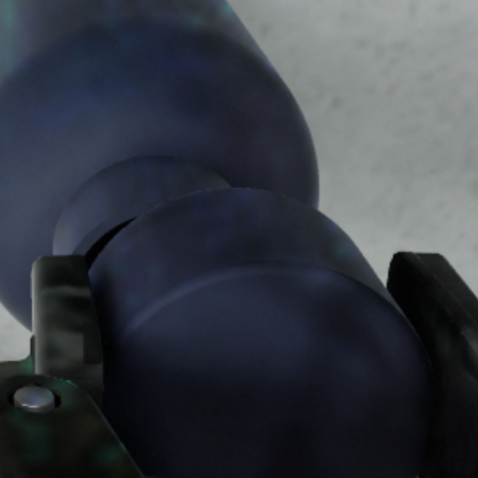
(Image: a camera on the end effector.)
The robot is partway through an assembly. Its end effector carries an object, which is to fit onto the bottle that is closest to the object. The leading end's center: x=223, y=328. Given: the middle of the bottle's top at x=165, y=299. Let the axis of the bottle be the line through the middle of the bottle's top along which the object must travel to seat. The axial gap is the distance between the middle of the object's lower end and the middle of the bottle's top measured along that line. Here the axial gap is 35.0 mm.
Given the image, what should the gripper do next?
Swing the object's rear end 2 deg away from the camera, pivoting on its leading end. Shift the object 7.0 mm left and 11.4 mm away from the camera. Then slide it straight on.
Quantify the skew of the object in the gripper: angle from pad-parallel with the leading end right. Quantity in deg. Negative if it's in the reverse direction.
0
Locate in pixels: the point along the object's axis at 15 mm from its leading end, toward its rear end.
x=241, y=379
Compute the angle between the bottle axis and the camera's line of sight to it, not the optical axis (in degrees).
28 deg
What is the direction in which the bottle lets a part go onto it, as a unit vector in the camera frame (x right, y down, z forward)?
[0.02, -0.42, 0.91]
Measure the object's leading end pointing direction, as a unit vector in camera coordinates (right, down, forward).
[0.03, -0.38, 0.92]
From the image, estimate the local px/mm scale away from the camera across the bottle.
5.3
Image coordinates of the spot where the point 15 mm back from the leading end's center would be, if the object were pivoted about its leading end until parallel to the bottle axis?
x=242, y=383
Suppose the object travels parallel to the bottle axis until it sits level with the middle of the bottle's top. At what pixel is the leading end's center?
x=188, y=228
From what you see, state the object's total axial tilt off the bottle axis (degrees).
2 deg
